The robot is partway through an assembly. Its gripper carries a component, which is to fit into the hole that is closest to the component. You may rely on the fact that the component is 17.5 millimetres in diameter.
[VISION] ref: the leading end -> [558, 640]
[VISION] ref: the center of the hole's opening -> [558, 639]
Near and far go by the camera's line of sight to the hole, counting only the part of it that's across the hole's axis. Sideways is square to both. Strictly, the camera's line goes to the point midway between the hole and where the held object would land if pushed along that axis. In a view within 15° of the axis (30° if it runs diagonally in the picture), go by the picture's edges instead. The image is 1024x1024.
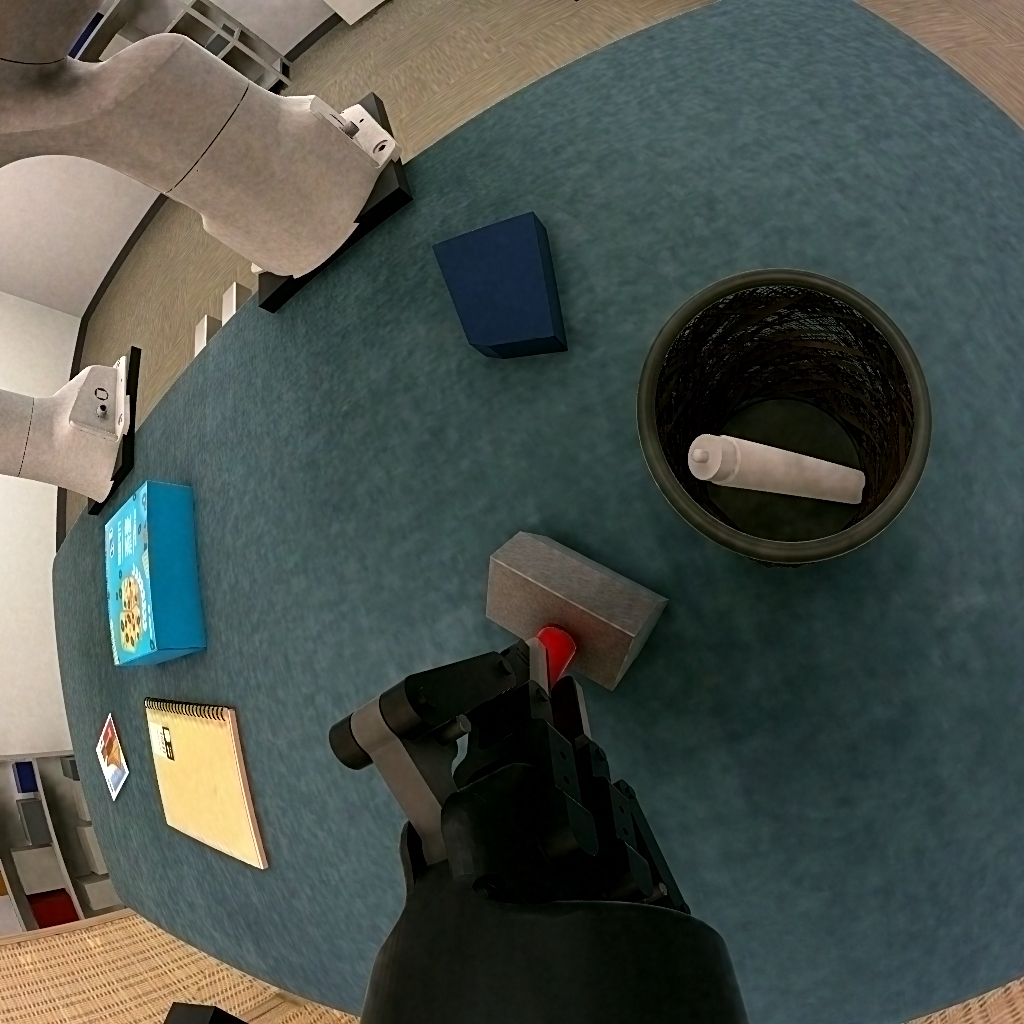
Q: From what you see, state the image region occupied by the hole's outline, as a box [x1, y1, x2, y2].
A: [541, 623, 576, 655]
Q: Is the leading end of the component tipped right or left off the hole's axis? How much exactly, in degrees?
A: left, 6 deg
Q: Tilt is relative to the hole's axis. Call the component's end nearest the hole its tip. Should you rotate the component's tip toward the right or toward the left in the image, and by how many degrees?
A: Toward the right, 6°
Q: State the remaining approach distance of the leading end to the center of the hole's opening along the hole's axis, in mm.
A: 2 mm
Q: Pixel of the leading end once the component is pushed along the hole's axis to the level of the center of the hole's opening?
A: [560, 638]
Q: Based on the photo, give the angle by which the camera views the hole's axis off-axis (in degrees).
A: 54 deg
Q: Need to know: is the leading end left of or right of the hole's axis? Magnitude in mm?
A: 0 mm
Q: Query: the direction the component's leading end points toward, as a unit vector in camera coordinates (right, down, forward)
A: [0.49, -0.50, 0.71]
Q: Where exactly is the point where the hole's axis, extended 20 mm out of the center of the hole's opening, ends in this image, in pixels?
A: [533, 668]
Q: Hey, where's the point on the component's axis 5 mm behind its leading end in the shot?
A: [553, 648]
